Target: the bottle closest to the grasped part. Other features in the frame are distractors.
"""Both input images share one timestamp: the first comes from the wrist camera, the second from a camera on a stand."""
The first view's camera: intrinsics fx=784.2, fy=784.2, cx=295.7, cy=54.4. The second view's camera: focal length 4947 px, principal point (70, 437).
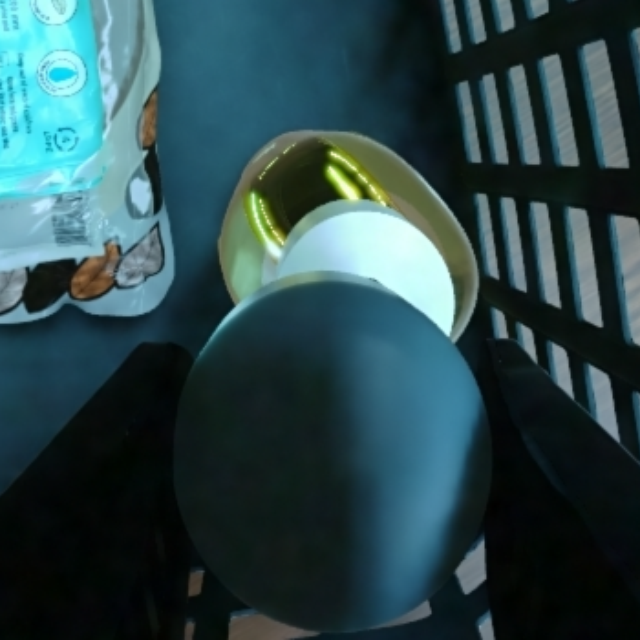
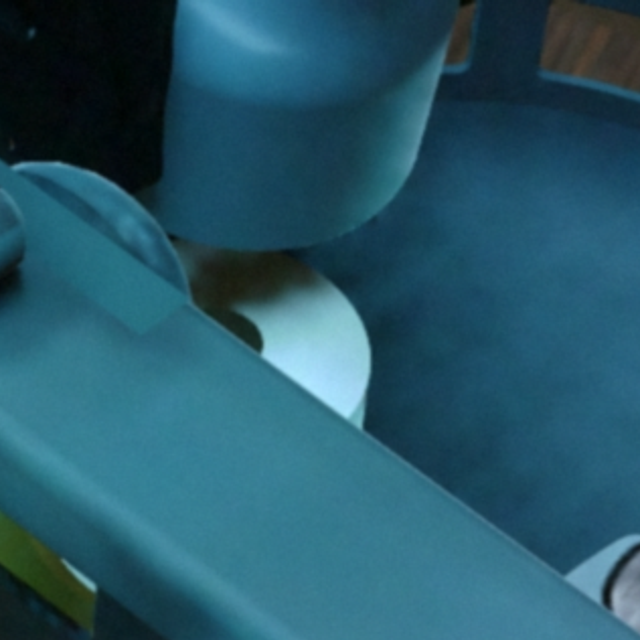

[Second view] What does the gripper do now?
Tilt the grasped part's rear end 5° to the left and 5° further from the camera, pivoting on its leading end. Move the grasped part 2.0 mm to the right and 11.2 mm nearer to the camera. Then slide it straight on.

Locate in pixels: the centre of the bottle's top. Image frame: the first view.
(364, 303)

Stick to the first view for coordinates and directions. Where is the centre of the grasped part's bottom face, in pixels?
(325, 408)

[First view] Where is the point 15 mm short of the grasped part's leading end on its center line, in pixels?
(329, 436)

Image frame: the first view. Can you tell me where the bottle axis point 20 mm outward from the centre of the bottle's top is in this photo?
(376, 335)

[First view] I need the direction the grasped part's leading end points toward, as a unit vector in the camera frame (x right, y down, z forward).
[0.00, 0.23, 0.97]

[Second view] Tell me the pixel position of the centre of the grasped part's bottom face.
(232, 100)

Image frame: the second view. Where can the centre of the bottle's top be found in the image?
(220, 340)

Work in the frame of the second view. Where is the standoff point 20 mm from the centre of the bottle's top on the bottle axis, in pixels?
(243, 185)

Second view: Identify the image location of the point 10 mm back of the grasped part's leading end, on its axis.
(252, 27)

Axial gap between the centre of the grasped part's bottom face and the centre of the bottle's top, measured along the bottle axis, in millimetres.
19.1 mm

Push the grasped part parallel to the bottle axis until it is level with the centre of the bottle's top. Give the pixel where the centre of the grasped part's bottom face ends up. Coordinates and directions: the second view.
(211, 249)

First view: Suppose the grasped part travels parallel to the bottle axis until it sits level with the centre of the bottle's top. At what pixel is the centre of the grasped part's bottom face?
(321, 366)

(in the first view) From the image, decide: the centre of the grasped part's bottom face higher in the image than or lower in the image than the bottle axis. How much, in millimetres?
lower, 9.2 mm

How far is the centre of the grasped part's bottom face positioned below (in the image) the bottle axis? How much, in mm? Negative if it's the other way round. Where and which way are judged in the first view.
9.2

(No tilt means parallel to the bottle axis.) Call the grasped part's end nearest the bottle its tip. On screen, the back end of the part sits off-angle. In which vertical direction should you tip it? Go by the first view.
Down

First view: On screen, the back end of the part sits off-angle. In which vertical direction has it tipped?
Up
